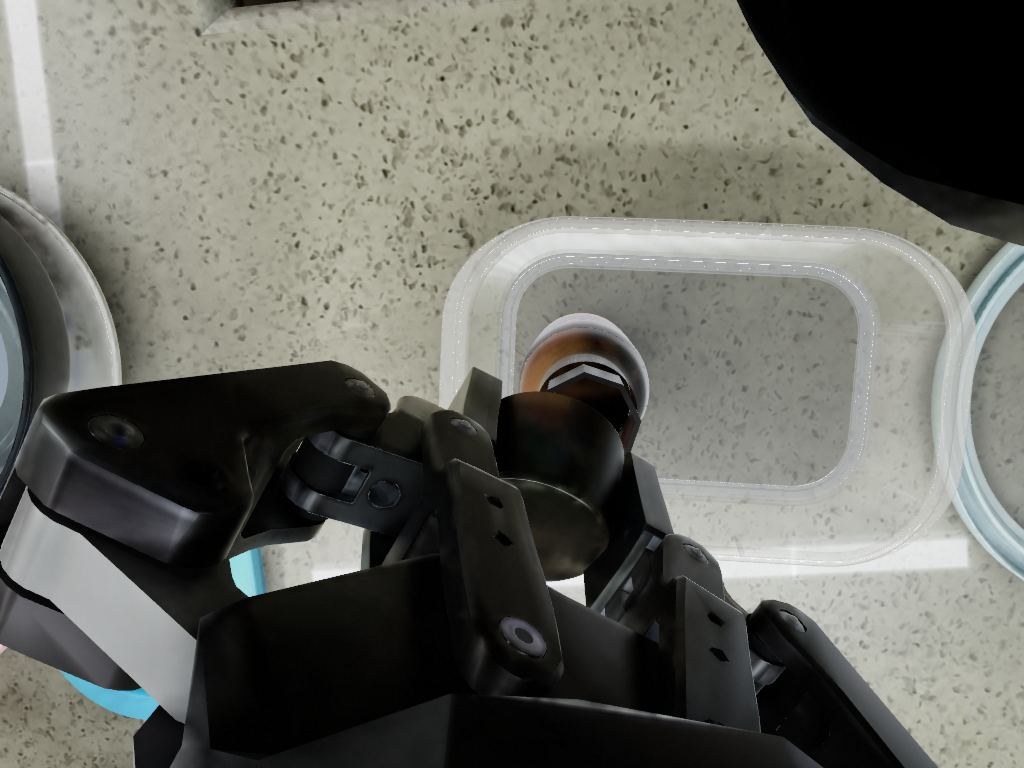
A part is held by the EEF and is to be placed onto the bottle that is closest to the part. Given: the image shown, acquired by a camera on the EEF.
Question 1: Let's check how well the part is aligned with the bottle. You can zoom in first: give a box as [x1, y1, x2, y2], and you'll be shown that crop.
[380, 270, 700, 590]
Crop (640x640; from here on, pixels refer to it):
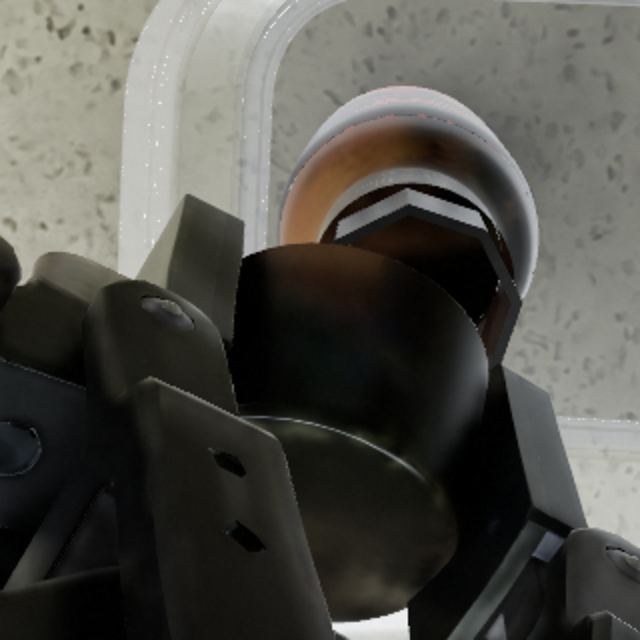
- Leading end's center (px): x=338, y=354
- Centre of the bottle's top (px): x=415, y=310
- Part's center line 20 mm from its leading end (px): x=300, y=490
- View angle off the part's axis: 46°
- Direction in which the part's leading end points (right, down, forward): [0.23, -0.64, 0.73]
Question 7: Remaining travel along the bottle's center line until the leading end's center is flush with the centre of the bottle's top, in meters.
Hard to tell from nearly end-on: probably 0.0310 to 0.0540 m. A side view would settle it.
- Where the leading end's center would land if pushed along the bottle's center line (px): x=346, y=299
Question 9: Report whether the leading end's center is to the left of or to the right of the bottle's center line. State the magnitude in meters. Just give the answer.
Left, 0.0091 m
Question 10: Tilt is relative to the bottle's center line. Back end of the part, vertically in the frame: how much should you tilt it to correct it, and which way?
33°, up
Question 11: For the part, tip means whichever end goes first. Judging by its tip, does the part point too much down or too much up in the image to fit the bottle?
up
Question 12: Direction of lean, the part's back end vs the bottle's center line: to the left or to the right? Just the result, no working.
Left
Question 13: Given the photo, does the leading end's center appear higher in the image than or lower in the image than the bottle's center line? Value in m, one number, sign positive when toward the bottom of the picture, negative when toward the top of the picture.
-0.0013
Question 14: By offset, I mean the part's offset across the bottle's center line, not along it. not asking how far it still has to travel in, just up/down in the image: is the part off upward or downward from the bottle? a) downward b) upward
b
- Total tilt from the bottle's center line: 35°
